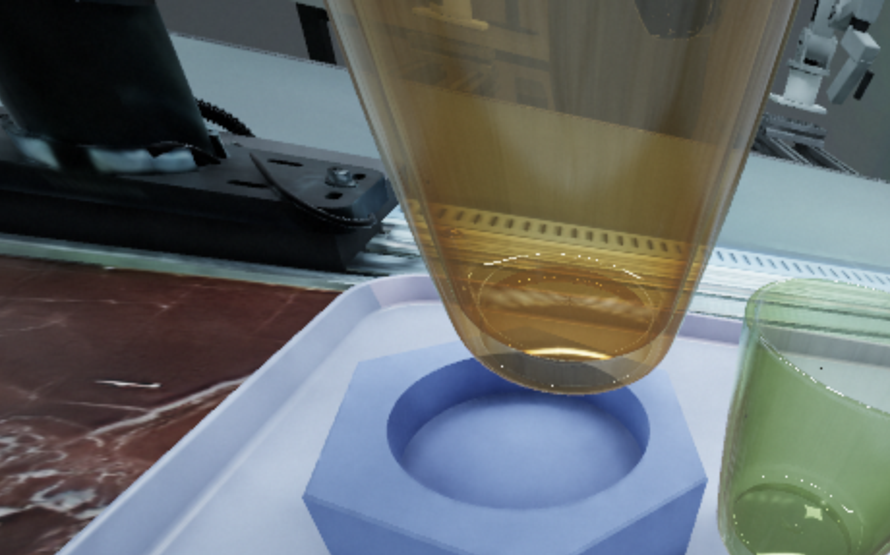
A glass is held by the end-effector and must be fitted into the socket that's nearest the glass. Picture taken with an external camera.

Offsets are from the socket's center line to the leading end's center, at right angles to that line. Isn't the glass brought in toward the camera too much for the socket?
No
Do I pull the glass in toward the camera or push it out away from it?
Pull it in toward the camera, 23.9 mm.
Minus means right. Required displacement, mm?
11.6 mm
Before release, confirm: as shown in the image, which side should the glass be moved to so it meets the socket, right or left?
Left
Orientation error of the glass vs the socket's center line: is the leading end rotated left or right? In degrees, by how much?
1 degree right
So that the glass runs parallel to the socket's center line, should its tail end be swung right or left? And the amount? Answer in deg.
1 degree right
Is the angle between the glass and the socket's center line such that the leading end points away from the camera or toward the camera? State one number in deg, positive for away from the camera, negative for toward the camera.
8
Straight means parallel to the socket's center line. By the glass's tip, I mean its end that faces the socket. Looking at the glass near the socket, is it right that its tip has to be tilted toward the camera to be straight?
Yes
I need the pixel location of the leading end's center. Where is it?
x=569, y=330
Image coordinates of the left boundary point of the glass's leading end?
x=462, y=324
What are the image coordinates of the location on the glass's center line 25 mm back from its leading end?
x=570, y=251
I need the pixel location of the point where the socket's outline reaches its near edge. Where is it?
x=524, y=509
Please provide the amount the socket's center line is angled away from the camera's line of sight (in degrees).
52
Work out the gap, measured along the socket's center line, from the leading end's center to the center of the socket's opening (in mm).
15.0
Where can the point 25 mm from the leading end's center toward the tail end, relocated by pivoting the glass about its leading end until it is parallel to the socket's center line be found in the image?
x=571, y=246
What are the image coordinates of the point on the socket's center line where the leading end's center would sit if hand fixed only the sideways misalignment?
x=526, y=372
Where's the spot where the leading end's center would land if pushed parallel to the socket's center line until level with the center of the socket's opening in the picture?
x=568, y=372
